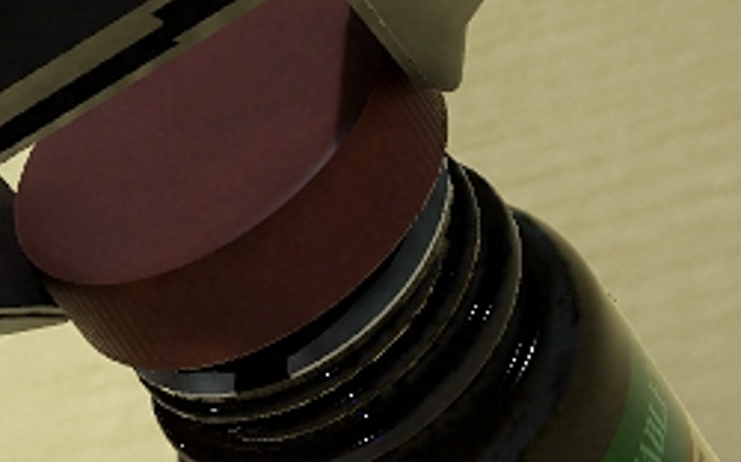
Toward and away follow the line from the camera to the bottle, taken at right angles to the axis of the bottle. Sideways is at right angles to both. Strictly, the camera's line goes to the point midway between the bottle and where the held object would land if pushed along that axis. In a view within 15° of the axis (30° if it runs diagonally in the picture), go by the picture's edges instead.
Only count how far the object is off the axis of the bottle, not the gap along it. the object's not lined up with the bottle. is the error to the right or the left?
to the right

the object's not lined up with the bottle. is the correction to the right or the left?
to the left

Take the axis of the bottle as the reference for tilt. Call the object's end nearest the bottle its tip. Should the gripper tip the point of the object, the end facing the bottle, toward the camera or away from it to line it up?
Away from it

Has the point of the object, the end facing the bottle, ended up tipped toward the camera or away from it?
Toward the camera

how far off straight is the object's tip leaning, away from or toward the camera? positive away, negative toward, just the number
-3°
